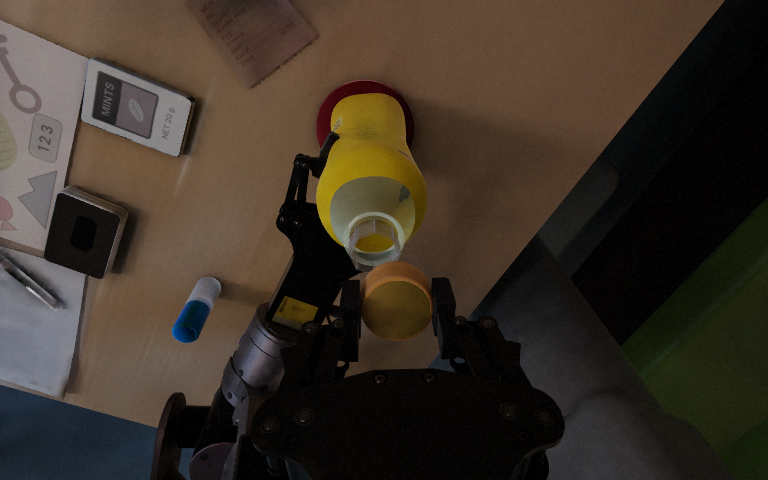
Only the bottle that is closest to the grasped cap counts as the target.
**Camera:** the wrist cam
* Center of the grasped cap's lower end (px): (395, 293)
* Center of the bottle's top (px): (374, 253)
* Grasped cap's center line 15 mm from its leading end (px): (397, 309)
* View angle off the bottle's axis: 32°
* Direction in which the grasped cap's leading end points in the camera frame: [-0.02, -0.34, 0.94]
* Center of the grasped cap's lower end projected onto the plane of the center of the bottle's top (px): (391, 261)
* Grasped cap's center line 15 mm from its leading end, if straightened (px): (398, 314)
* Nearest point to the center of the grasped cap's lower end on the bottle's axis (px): (376, 285)
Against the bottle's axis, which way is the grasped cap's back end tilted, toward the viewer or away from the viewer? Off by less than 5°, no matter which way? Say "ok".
Toward
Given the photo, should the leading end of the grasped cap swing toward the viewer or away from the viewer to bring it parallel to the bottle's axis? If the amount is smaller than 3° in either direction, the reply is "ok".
Toward
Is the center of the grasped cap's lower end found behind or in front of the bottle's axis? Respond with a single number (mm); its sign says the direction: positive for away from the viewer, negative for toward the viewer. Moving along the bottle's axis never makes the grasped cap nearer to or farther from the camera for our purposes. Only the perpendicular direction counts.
5.2
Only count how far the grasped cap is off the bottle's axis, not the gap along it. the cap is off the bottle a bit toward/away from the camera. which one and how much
away, 5.2 mm
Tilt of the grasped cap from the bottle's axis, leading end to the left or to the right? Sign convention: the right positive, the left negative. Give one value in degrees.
1
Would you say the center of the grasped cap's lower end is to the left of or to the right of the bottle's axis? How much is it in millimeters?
Right, 8.1 mm
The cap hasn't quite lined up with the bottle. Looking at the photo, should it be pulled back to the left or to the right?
It should be pulled back to the left.
